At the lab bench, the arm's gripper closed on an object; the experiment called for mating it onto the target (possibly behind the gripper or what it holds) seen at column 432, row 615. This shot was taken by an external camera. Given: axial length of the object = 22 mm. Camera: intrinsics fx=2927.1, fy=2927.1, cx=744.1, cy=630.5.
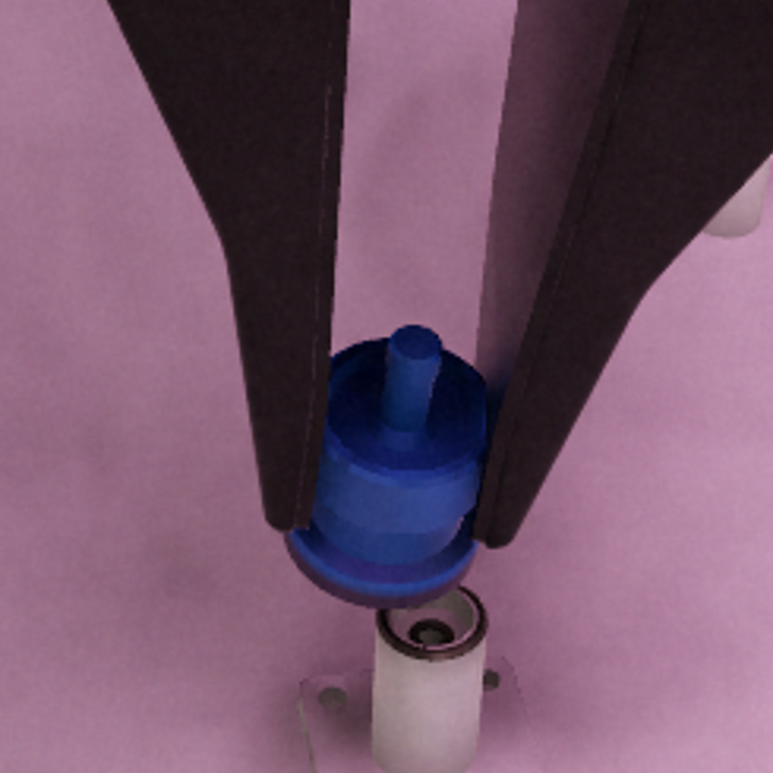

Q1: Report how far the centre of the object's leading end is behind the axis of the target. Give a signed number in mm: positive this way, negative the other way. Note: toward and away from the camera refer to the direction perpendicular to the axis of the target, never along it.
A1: 1.6
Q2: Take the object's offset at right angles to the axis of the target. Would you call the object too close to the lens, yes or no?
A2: No
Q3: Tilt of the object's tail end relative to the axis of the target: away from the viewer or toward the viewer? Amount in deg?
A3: Toward, 8.9°
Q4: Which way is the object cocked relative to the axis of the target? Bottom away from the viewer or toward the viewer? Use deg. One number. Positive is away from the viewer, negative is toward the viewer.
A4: 8.9
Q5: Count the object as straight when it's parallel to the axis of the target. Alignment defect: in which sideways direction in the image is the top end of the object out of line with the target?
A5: Right
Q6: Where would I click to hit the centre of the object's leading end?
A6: (380, 533)
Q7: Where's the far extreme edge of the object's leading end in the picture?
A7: (386, 455)
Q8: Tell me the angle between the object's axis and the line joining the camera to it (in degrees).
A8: 36.4°
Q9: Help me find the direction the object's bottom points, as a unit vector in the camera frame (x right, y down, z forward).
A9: [-0.21, 0.56, 0.80]
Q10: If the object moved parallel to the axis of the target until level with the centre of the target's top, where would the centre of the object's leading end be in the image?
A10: (377, 596)
